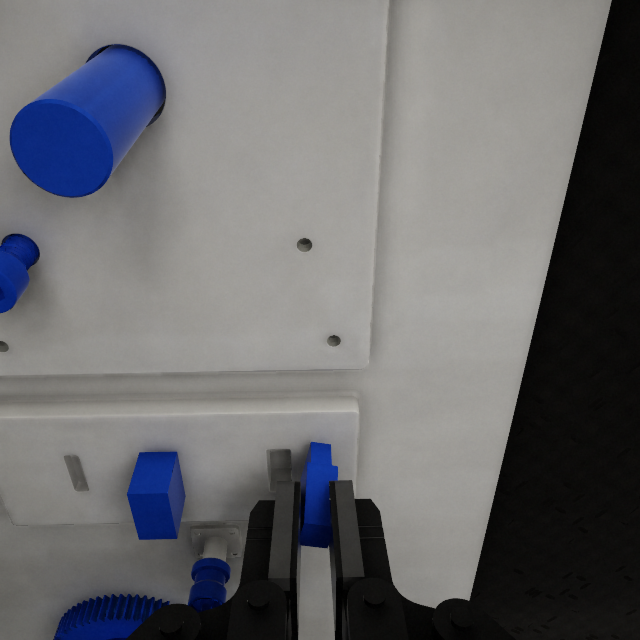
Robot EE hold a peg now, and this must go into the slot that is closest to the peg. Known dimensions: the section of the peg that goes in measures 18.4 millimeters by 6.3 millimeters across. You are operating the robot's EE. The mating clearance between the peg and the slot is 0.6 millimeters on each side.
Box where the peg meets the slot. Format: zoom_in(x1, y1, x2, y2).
zoom_in(190, 420, 380, 610)
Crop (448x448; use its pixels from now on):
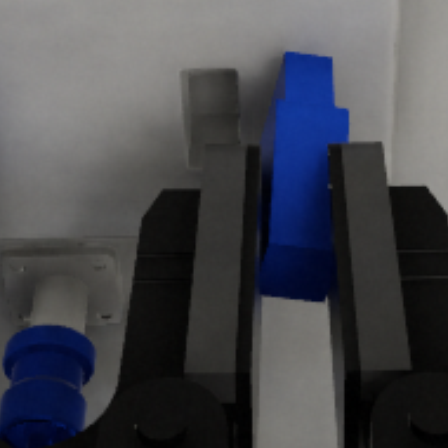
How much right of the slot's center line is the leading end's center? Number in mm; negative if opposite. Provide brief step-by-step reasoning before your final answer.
Leading end at (294, 103), slot at (211, 120)
Gap along the axis ≈ 1.8 mm
Pushed straight in, it lands at (294, 93)
Its miss has a component of 83.2 px right
Scale that way ≈ 7.41 px/mm
Offset = 83.2 / 7.41 = 11.2 mm
Answer: 11.2
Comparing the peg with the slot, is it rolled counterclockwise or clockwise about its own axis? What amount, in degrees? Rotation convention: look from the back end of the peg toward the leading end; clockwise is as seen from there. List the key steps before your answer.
Across its leading end, its midline runs from (271, 100) to (317, 106)
Matched to the slot, that would run from (271, 103) to (318, 102)
So it's rolled about 12° clockwise
Answer: Clockwise, 12°
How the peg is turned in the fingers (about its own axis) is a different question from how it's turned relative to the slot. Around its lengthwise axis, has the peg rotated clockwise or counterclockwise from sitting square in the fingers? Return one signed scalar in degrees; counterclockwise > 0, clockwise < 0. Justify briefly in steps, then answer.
Across its leading end, its midline runs from (271, 100) to (317, 106)
Square in the fingers, that would run from (271, 103) to (318, 102)
So it's rolled about 12° clockwise
Answer: -12
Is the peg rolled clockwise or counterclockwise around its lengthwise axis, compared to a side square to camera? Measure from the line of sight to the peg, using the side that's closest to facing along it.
Clockwise
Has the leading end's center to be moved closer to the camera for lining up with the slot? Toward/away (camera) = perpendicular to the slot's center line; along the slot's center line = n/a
No
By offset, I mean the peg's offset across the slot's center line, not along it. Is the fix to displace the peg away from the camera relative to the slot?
Yes
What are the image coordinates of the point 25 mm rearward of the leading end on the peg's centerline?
(296, 261)
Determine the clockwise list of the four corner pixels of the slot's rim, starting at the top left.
(179, 70), (236, 69), (241, 168), (186, 169)
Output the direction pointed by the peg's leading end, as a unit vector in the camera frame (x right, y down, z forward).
[-0.02, -0.55, 0.83]
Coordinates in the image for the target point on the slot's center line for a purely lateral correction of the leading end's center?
(210, 131)
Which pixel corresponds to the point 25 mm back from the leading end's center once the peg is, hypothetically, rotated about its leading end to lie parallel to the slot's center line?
(298, 262)
